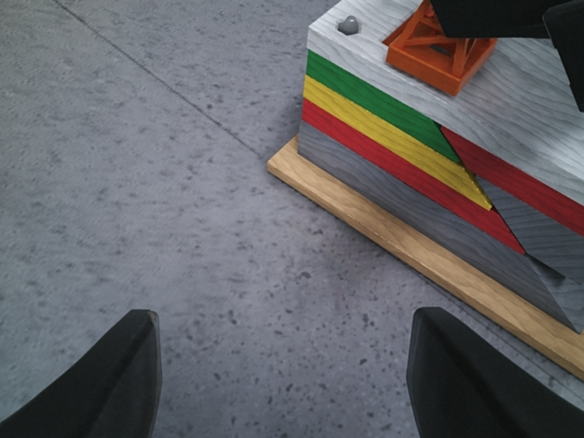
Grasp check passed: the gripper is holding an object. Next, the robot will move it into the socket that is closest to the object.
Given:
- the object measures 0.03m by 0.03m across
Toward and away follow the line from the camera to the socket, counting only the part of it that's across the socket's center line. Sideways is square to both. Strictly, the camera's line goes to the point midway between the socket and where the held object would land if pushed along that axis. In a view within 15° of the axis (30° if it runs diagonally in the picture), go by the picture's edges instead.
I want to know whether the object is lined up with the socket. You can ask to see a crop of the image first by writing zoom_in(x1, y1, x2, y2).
zoom_in(370, 0, 570, 200)
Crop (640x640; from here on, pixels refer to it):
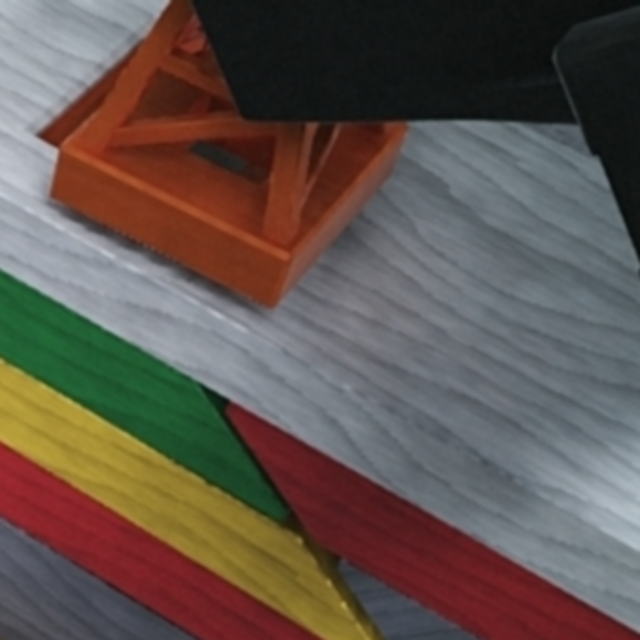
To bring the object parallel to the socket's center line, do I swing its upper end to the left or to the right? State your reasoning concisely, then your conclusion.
Bottom at [219, 189]
10 mm back along its center line: [241, 120]
If it were straight, that would be at [243, 121]
The difference has a component of 2.7 px to the left
At about 8.86 px/mm, that's 2.7 / 8.86 = 0.3 mm
Its upper end leans asin(0.3 / 10) = 2° that way, so its bottom points to the right
=> right
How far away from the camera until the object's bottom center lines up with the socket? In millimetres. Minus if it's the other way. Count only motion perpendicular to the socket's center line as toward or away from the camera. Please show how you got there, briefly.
Bottom at [219, 189], socket at [206, 125]
Gap along the axis ≈ 2.0 mm
Pushed straight in, it lands at [214, 203]
Its miss has a component of 72.6 px nearer to the camera
Scale that way ≈ 5.31 px/mm
Offset = 72.6 / 5.31 = 13.7 mm
=> 13.7
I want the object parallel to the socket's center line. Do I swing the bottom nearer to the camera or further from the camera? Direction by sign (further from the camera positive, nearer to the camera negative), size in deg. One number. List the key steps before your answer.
If it were straight, the object would be seen about 52° from end-on
It's seen about 52° from end-on
Its upper end leans 52 - 52 = 0°
=> 0
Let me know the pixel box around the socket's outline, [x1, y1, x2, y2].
[28, 11, 379, 252]
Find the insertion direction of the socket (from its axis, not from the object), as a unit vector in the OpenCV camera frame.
[-0.06, 0.55, 0.83]
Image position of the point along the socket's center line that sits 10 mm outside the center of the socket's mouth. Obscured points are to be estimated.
[228, 57]
